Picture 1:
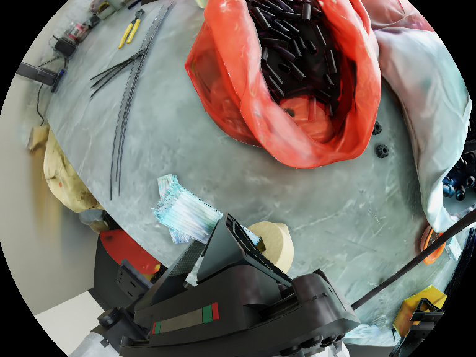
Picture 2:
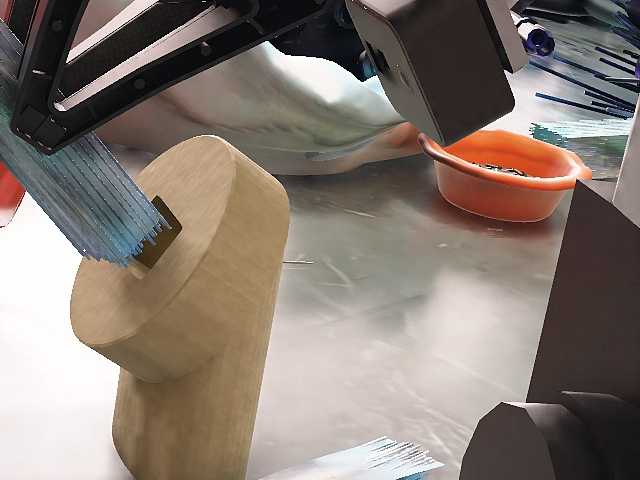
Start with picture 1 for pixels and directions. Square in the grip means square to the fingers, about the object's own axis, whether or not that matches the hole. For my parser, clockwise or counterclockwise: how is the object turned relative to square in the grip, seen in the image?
counterclockwise

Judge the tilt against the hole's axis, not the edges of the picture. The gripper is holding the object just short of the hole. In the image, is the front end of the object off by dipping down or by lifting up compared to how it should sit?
up

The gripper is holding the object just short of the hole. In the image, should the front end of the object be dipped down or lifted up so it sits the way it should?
down

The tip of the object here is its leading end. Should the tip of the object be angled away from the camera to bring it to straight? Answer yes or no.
no

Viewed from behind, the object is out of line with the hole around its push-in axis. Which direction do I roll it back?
Clockwise

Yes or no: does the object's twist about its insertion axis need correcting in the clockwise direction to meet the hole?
Yes

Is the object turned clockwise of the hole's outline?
No.

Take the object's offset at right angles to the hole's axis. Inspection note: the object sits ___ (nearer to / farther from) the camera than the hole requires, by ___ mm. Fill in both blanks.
Farther from, 4.3 mm

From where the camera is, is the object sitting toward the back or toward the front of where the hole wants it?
back

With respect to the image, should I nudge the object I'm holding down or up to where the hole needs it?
down

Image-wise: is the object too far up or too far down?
Too far up
